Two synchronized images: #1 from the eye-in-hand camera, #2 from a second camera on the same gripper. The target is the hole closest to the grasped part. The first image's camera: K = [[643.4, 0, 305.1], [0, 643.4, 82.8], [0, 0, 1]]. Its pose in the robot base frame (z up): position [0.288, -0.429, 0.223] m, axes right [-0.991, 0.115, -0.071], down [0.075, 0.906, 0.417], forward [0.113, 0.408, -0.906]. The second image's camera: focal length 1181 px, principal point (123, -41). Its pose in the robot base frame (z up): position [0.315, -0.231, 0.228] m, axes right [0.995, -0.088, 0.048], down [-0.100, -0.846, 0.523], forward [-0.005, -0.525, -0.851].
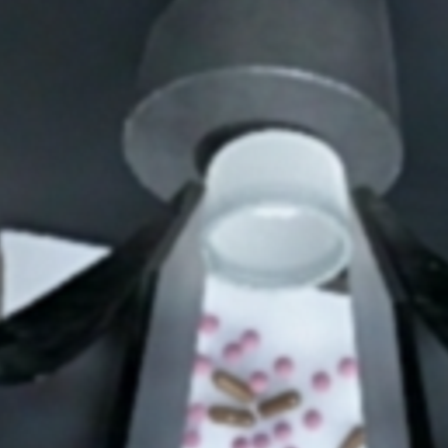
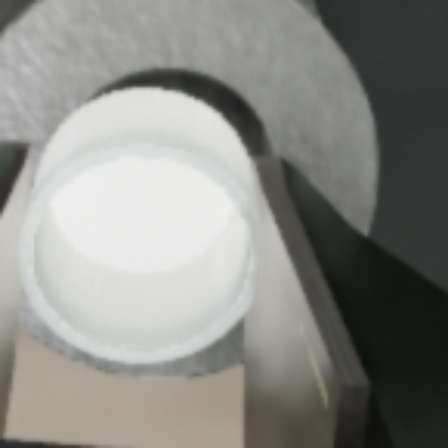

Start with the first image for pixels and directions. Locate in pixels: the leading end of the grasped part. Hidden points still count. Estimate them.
(275, 175)

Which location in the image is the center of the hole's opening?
(263, 162)

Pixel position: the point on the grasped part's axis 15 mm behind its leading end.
(274, 228)

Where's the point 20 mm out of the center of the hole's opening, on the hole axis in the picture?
(258, 240)

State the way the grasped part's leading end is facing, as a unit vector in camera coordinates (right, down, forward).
[-0.02, -0.65, 0.76]

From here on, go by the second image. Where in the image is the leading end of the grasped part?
(144, 182)

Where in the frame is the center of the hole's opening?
(164, 175)

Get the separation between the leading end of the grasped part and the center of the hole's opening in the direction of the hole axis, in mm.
3 mm

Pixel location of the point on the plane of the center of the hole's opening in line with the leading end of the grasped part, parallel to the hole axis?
(143, 175)

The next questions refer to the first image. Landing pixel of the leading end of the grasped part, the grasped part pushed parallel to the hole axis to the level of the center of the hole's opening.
(276, 162)

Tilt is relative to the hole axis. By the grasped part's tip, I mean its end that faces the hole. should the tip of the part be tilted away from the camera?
no

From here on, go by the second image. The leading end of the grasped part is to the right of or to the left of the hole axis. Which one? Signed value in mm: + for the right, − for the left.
-3

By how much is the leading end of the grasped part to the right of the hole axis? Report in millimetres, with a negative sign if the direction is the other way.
-3
